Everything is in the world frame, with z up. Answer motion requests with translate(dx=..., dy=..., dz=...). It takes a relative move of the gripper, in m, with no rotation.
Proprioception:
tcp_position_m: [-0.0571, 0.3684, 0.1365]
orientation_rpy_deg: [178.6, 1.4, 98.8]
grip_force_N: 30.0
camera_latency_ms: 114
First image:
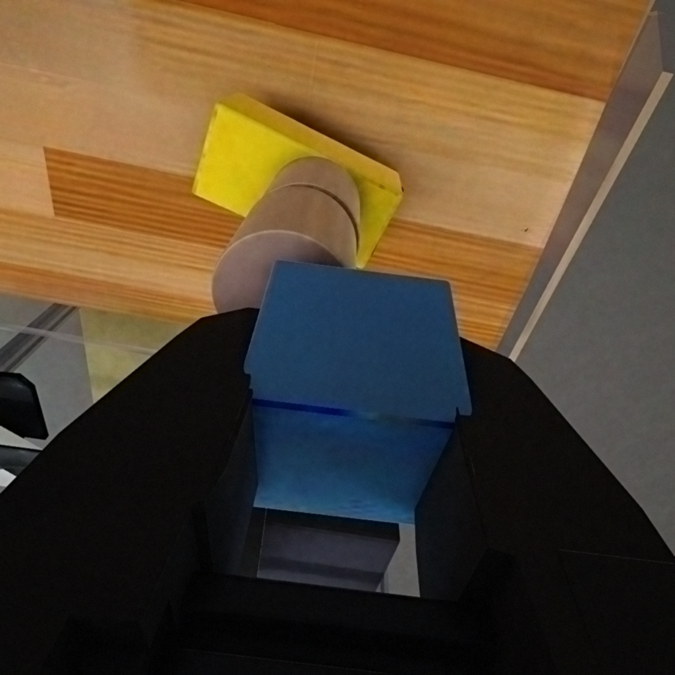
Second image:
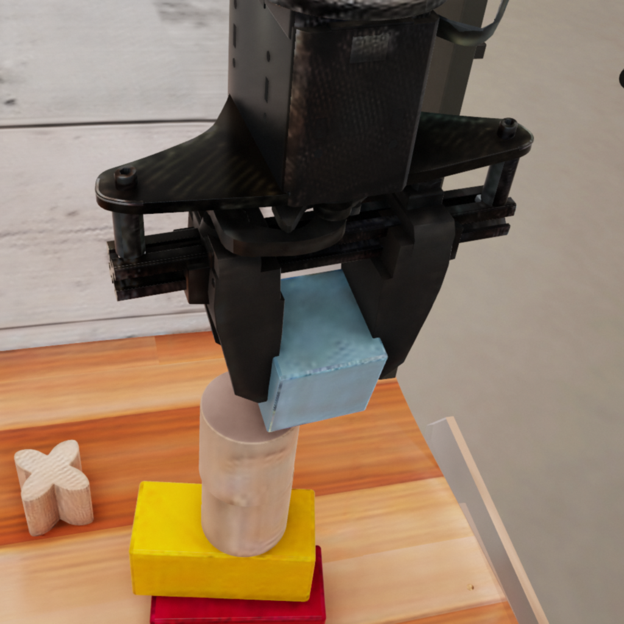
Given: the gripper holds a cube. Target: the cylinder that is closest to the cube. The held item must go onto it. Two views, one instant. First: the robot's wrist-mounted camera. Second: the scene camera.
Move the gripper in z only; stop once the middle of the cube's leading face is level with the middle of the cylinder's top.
translate(dx=0.0000, dy=0.0000, dz=-0.0080)

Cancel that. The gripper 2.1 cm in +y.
translate(dx=0.0000, dy=0.0210, dz=0.0000)
